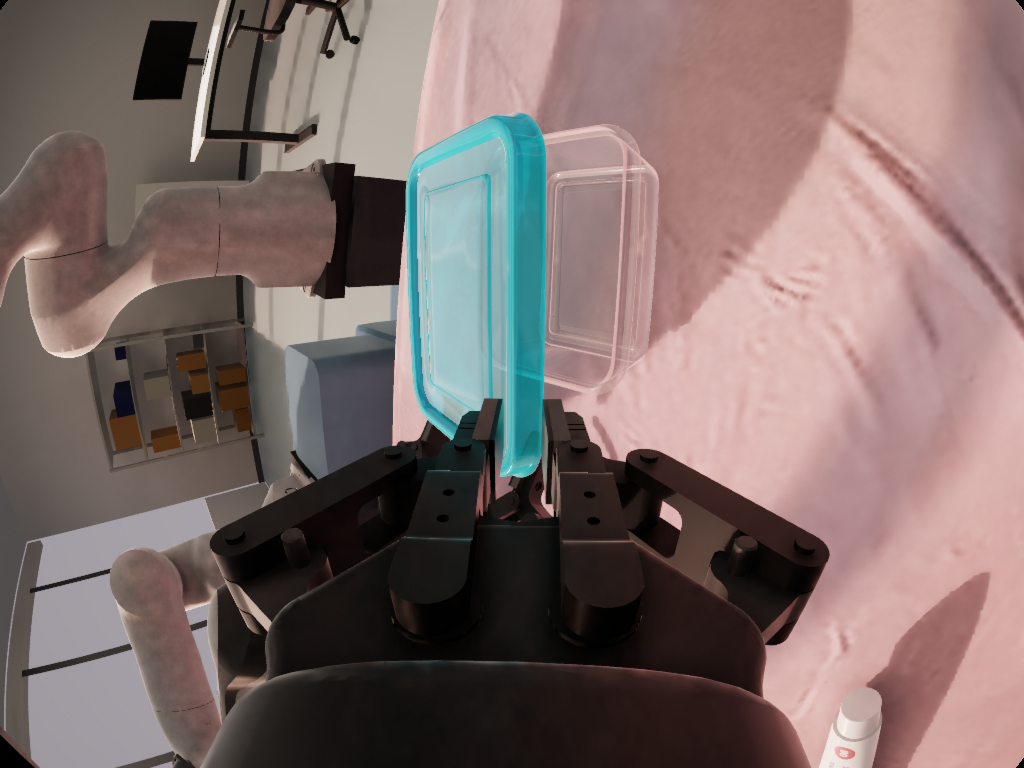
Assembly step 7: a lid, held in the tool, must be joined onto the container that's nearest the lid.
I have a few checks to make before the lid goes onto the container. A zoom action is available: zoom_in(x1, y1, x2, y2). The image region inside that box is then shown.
zoom_in(190, 0, 810, 620)
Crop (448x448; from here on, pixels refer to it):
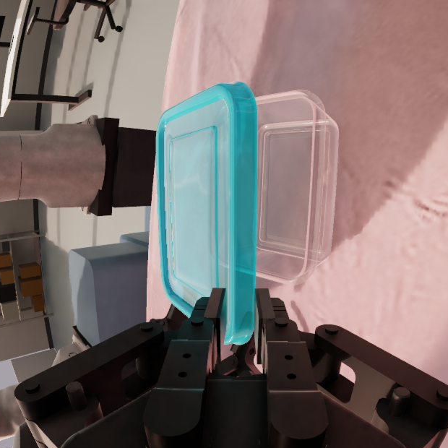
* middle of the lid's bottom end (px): [201, 212]
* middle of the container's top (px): [253, 184]
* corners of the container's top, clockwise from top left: [211, 106], [316, 87], [304, 289], [205, 261]
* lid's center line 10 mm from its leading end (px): [187, 213]
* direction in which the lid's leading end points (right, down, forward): [0.84, -0.17, 0.52]
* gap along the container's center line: 51.3 mm
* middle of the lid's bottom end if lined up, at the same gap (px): [198, 181]
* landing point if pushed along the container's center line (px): [256, 211]

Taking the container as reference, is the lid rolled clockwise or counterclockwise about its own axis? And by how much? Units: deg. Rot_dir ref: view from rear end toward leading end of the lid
0.3 deg clockwise

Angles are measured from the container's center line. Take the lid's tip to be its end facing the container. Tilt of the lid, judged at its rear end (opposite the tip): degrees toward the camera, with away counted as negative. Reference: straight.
-12.5°

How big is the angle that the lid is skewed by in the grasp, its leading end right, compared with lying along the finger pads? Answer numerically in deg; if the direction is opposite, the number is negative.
+54.9

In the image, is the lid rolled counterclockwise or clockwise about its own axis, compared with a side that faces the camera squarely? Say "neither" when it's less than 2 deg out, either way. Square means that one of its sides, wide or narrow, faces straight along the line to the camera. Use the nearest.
clockwise
